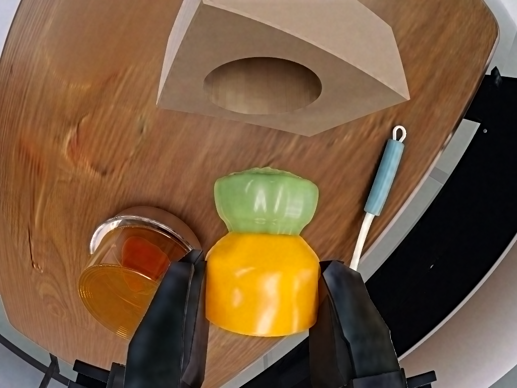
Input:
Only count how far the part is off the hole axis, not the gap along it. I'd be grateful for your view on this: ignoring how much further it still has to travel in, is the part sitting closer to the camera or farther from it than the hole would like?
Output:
farther

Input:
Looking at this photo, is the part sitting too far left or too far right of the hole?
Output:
It's sitting too far right.

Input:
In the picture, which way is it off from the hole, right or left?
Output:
right

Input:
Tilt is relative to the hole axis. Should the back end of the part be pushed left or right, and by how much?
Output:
Right, 4°
